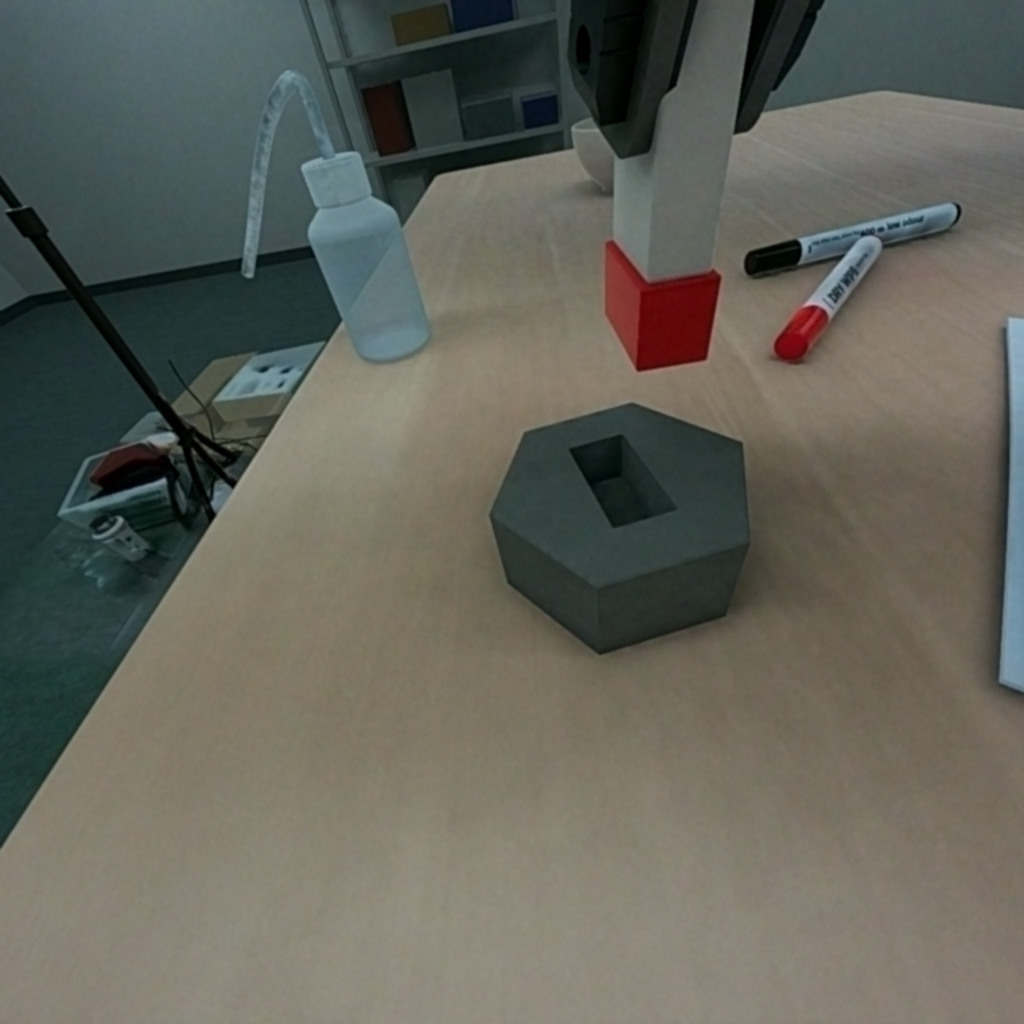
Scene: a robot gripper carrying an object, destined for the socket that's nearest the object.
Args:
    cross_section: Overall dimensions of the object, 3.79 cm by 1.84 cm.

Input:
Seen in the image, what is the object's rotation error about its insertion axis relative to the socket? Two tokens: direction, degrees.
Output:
clockwise 9
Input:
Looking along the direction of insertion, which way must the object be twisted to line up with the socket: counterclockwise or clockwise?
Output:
counterclockwise
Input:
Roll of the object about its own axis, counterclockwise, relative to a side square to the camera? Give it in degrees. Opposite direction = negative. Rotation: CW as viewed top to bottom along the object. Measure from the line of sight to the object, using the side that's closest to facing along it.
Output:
18
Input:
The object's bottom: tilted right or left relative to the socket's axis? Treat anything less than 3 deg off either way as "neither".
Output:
neither
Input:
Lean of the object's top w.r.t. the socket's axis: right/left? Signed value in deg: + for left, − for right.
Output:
-1
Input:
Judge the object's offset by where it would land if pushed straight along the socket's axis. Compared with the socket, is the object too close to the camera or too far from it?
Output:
Too far
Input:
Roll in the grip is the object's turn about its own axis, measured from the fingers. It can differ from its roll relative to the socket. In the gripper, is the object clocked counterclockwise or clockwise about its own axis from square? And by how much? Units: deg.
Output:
13 deg clockwise
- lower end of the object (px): [650, 335]
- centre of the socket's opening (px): [618, 476]
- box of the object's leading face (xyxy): [604, 304, 708, 373]
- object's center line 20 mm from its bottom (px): [656, 259]
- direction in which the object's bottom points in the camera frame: [0.14, 0.69, 0.71]
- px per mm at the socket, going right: 3.3
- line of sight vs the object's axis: 64 deg
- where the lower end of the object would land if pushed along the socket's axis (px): [644, 434]
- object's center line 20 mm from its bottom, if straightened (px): [655, 260]
